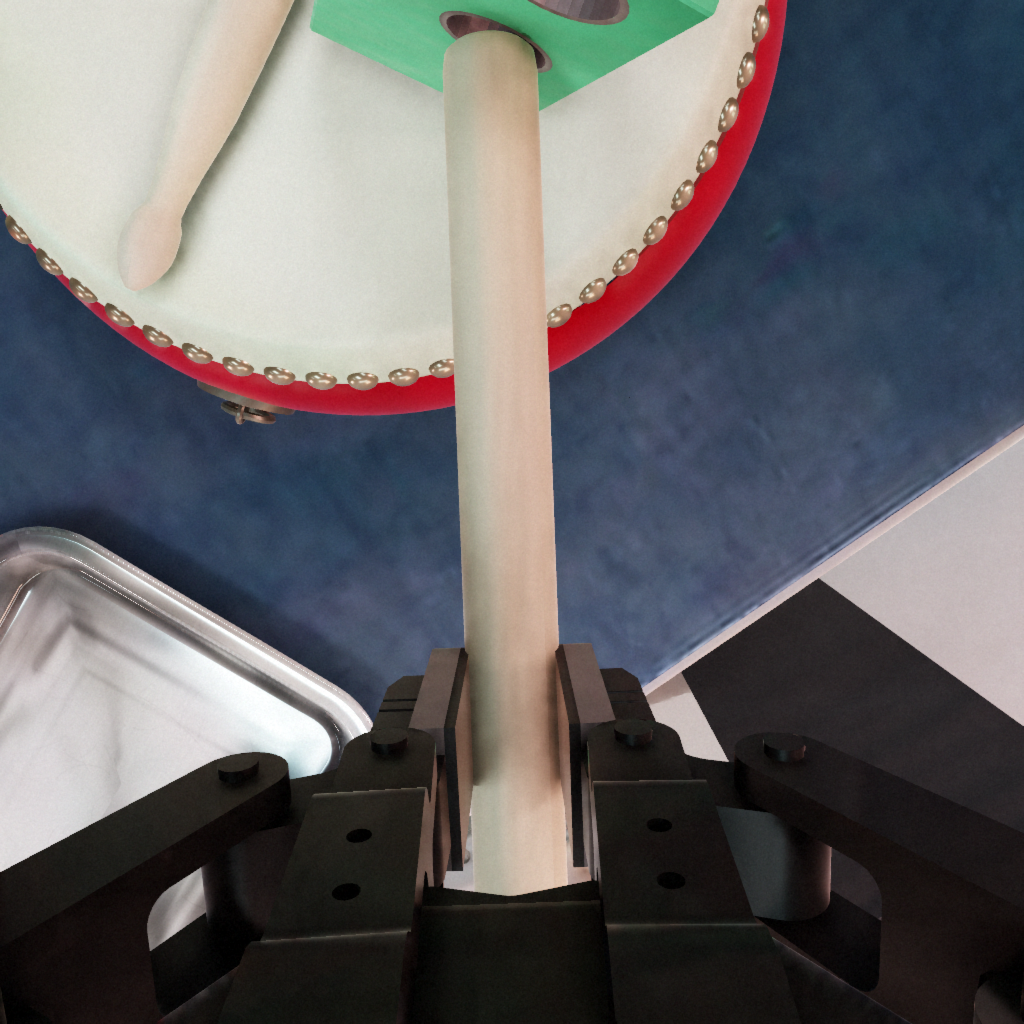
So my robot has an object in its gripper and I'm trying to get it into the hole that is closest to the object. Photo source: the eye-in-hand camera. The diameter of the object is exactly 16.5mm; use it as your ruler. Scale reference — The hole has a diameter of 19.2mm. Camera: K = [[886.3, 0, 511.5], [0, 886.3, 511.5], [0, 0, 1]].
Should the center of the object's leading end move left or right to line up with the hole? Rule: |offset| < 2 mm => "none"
none

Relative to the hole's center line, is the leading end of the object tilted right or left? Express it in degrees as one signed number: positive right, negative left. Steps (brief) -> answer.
Leading end at (489, 45)
50 mm back along its center line: (500, 332)
If it were straight, that would be at (394, 319)
The difference has a component of 100.4 px right
At about 5.62 px/mm, that's 100.4 / 5.62 = 17.9 mm
Its back end leans asin(17.9 / 50) = 21° that way, so its leading end points left
Answer: -21

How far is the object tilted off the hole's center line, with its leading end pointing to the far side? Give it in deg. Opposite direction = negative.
13

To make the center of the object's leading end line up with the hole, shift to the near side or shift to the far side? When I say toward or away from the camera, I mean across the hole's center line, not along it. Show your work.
Leading end at (489, 45), hole at (496, 43)
Gap along the axis ≈ 2.9 mm
Pushed straight in, it lands at (494, 28)
Its miss has a component of 12.7 px to the near side
Scale that way ≈ 1.8 px/mm
Offset = 12.7 / 1.8 = 7.1 mm
Answer: Far side

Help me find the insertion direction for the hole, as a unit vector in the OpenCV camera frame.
[0.35, -0.92, -0.16]

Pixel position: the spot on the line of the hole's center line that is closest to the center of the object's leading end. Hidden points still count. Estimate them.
(490, 59)

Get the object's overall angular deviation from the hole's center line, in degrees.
24°
